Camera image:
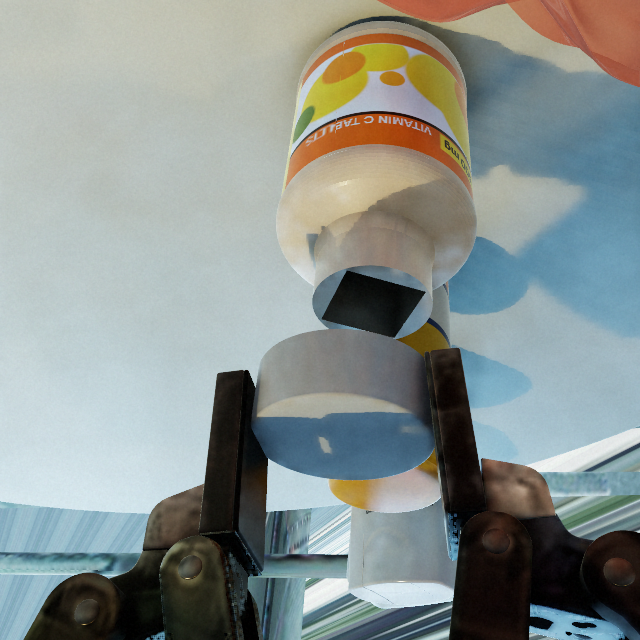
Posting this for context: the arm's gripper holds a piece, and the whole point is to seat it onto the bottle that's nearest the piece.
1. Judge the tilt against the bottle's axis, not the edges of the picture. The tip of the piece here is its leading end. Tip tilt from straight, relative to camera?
2° toward the camera.
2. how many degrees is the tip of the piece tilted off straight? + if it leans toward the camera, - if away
+2°
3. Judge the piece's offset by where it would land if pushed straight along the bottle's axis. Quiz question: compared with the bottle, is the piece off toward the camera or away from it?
Toward it
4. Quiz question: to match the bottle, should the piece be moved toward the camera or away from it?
Away from it
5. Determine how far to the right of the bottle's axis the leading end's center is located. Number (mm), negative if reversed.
-5.3
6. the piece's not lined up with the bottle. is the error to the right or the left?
to the left
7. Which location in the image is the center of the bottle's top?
(371, 306)
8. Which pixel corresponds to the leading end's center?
(345, 380)
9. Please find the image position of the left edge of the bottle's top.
(311, 302)
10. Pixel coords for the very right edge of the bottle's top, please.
(432, 309)
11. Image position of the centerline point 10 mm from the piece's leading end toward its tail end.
(343, 419)
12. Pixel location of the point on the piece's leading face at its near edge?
(347, 329)
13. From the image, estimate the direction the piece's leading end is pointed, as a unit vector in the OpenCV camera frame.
[0.07, -0.80, 0.59]
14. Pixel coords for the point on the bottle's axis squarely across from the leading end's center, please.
(367, 401)
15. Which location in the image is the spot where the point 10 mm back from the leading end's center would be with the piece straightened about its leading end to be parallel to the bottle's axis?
(342, 418)
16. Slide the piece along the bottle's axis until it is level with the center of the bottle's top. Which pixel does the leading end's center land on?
(352, 283)
